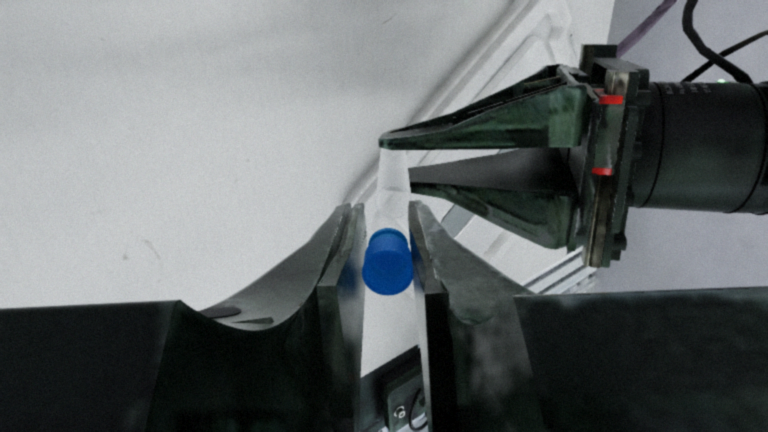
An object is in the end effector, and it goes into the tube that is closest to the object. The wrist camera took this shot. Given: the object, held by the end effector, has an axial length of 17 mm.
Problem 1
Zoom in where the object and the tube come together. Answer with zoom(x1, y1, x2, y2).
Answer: zoom(320, 140, 480, 300)
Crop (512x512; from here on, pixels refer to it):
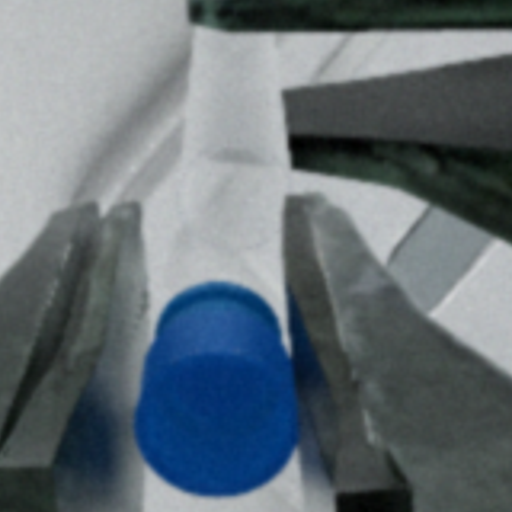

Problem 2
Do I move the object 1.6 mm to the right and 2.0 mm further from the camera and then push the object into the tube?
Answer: No. That move goes the wrong way. Move the object 1.6 mm to the right and 2.0 mm nearer to the camera. Then guide it straight in.

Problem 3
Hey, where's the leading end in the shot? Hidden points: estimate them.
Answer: (218, 331)

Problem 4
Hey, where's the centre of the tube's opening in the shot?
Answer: (235, 198)

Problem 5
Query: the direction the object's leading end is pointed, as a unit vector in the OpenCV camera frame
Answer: [0.01, -0.39, 0.92]

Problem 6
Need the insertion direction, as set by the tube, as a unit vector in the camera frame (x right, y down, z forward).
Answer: [0.01, -0.36, 0.93]

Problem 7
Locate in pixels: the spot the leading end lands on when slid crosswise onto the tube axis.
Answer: (237, 310)

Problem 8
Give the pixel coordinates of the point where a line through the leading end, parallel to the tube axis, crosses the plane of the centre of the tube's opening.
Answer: (220, 216)
